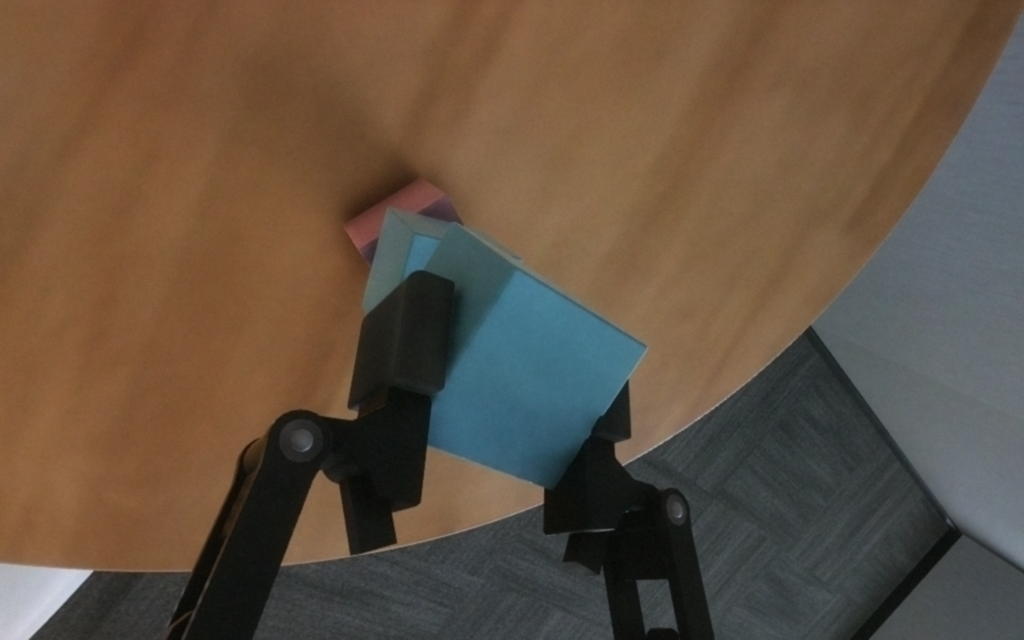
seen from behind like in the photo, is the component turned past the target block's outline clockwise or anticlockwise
clockwise
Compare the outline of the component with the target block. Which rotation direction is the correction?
Counterclockwise
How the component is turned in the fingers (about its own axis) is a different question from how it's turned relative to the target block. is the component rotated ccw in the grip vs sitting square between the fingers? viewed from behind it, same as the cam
no
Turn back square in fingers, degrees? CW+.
-8.0°
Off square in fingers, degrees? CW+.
+8.0°
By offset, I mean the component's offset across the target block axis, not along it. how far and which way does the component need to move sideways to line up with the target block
5.2 mm right
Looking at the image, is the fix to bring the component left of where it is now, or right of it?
The fix is to bring it right.
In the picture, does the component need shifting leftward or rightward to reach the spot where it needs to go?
It needs shifting rightward.
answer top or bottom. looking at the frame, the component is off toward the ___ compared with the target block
top
